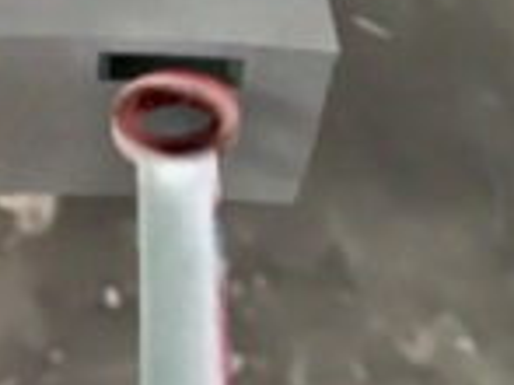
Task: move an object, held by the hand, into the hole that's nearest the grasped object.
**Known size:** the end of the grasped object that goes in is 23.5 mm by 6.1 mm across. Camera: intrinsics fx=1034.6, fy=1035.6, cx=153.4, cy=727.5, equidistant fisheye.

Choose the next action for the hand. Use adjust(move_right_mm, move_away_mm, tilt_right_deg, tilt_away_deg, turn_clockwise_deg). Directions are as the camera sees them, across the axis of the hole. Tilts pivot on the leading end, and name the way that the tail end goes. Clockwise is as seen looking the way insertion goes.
adjust(-0.3, -0.3, 0, 0, 7)
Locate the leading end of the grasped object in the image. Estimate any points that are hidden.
[173, 81]
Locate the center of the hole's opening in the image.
[171, 69]
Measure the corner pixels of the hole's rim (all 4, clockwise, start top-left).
[109, 54], [234, 60], [230, 85], [108, 79]
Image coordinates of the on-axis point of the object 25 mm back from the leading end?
[178, 167]
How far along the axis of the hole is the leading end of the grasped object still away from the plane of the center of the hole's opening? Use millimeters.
3.7 mm
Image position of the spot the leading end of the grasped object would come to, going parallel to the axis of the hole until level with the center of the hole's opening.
[172, 70]
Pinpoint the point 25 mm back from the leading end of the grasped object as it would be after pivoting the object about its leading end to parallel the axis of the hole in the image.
[178, 166]
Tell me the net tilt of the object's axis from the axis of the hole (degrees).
0
